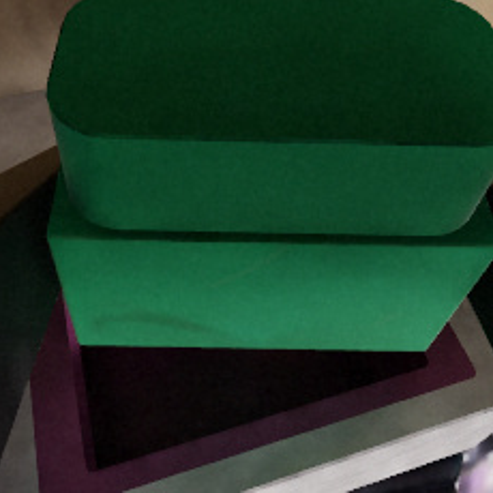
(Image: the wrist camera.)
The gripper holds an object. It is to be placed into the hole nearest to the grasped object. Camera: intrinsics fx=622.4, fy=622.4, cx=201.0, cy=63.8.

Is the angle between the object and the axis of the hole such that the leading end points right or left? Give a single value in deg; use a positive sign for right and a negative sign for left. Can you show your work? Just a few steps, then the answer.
Leading end at (249,266)
50 mm back along its center line: (277,97)
If it were straight, that would be at (278,98)
The difference has a component of 1.2 px left
At about 7.21 px/mm, that's 1.2 / 7.21 = 0.2 mm
Its tail end leans asin(0.2 / 50) = 0° that way
Final answer: 0
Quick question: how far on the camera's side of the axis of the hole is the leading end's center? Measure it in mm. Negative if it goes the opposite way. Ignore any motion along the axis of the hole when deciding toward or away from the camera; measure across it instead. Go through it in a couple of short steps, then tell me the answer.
Leading end at (249,266), hole at (239,323)
Gap along the axis ≈ 10.5 mm
Pushed straight in, it lands at (245,290)
Its miss has a component of 34.0 px away from the camera
Scale that way ≈ 4.76 px/mm
Offset = 34.0 / 4.76 = 7.1 mm
Final answer: -7.1
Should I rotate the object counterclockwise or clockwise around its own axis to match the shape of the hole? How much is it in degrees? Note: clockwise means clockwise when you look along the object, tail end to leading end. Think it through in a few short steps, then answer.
Across its leading end, its midline runs from (88,263) to (408,270)
Matched to the hole, that would run from (89,308) to (392,229)
So it's rolled about 16° clockwise
Final answer: 16° counterclockwise
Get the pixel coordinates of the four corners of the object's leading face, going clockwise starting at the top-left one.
(98,195), (392,201), (428,352), (76,345)
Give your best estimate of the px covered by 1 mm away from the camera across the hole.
4.9
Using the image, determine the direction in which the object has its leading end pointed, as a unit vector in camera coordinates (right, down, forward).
[-0.02, 0.71, 0.71]
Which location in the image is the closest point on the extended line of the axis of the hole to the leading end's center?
(243,301)
